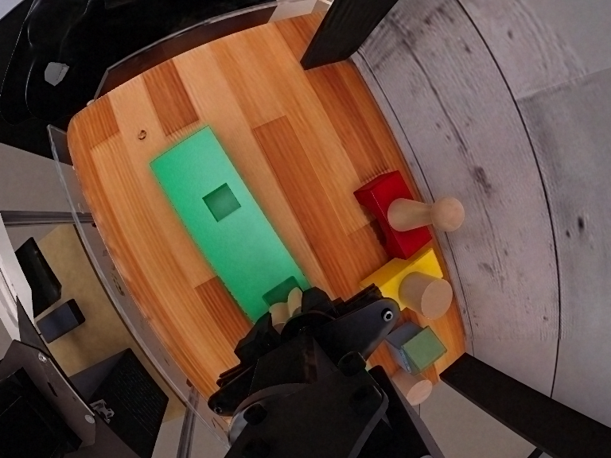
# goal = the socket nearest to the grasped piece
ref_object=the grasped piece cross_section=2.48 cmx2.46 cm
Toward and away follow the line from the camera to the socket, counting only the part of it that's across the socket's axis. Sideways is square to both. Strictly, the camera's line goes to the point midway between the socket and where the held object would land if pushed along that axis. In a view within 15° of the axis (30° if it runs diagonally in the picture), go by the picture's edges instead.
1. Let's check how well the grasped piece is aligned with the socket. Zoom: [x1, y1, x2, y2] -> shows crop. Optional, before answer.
[250, 250, 350, 350]
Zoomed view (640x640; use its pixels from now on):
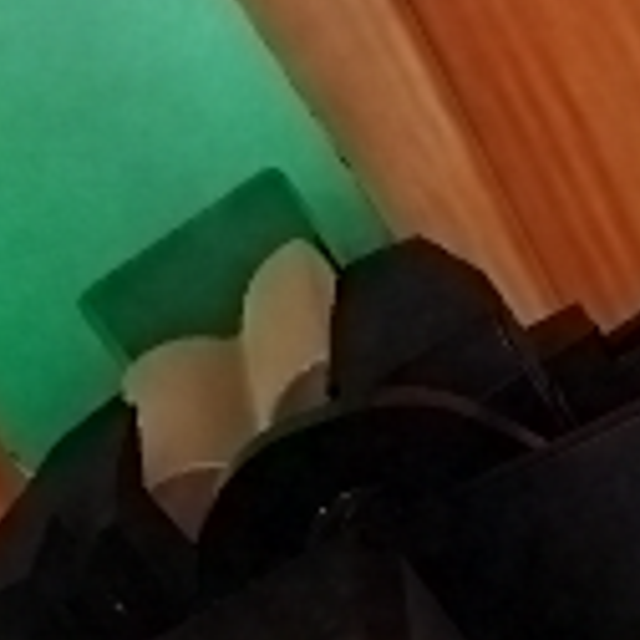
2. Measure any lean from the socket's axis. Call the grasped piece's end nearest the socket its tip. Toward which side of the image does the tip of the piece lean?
Right
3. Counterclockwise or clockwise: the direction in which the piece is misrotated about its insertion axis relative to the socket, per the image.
counterclockwise
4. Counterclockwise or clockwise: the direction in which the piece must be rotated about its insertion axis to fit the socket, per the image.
clockwise
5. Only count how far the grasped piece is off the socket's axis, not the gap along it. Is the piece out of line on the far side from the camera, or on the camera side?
On the far side from the camera, 5.8 mm.
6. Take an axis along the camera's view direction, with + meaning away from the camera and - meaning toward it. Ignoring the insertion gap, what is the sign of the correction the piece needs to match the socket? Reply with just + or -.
-
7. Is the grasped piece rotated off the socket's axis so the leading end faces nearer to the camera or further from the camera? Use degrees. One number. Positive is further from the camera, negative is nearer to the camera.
-7
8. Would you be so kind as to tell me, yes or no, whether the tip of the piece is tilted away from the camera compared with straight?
No
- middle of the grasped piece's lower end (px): [284, 380]
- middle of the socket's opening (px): [241, 327]
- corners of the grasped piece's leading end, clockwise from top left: [116, 373], [299, 229], [448, 385], [270, 519]
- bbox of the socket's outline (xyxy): [69, 159, 407, 487]
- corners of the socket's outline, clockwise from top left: [69, 299], [276, 159], [407, 351], [208, 487]
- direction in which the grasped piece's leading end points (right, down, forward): [-0.14, -0.22, 0.97]
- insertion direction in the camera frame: [-0.23, -0.04, 0.97]
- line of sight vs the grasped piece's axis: 30 degrees
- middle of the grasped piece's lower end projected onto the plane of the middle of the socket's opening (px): [275, 366]
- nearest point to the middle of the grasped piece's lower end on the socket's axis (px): [249, 341]
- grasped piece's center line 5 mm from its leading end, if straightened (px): [294, 396]
